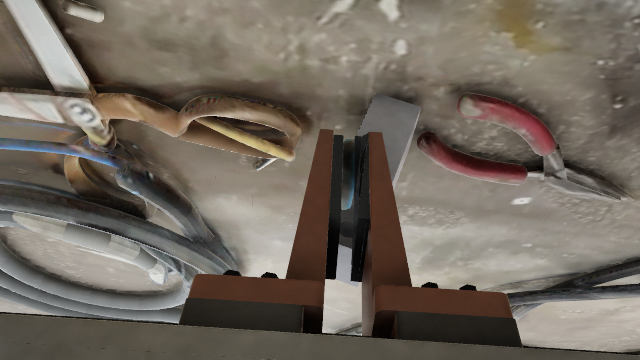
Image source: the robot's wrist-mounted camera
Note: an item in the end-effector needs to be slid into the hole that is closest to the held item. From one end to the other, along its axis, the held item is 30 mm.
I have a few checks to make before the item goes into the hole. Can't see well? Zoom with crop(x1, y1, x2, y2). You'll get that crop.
crop(270, 130, 390, 250)
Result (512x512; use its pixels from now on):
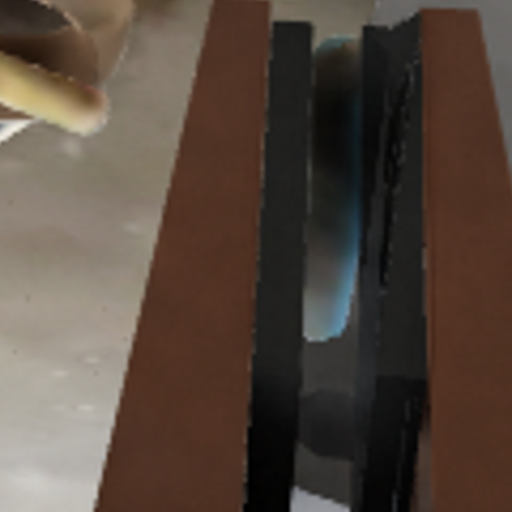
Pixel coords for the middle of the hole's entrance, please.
(332, 424)
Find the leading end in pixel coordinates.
(316, 328)
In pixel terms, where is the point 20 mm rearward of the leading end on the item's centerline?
(334, 148)
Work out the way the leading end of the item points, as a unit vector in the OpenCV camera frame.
[-0.03, 0.72, 0.69]
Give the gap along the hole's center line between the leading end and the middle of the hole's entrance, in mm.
5.8
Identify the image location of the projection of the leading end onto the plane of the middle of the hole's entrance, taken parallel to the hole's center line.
(311, 363)
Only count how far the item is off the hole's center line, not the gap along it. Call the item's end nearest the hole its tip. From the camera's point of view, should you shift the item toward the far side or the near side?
The near side
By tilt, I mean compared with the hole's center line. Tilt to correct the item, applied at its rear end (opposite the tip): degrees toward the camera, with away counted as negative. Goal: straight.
12.5°
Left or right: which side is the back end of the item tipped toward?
Left
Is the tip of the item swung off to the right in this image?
Yes.
